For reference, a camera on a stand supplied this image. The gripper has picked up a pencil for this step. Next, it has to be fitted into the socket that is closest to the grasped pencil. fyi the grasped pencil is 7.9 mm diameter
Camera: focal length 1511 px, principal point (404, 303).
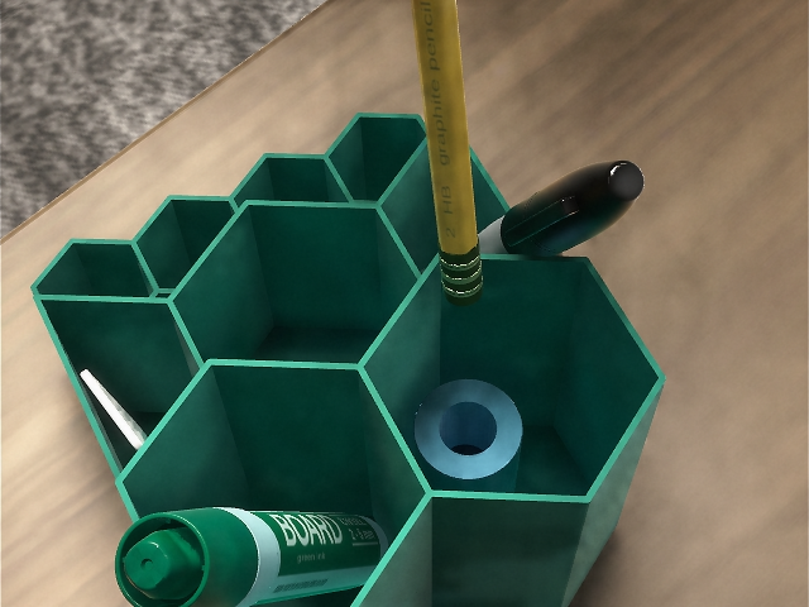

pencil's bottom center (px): (463, 292)
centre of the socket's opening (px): (467, 428)
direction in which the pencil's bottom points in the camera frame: [0.10, 0.65, 0.75]
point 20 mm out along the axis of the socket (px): (470, 392)
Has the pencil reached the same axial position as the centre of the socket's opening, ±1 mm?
no
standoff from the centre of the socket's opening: 53.1 mm
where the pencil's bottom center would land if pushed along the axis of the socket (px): (458, 401)
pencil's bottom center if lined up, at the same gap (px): (474, 322)
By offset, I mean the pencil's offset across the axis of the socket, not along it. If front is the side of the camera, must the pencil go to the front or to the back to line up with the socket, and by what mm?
To the front, 6.5 mm.
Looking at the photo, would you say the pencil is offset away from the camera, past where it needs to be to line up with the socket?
Yes
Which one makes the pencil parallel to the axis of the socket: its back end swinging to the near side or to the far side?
near side
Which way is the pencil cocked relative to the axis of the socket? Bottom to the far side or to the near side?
near side
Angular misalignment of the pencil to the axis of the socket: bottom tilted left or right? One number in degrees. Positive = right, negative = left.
6
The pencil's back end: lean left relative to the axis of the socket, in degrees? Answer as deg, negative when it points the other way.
6
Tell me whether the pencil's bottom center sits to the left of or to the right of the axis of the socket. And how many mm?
left, 2.3 mm
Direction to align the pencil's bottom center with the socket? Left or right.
right
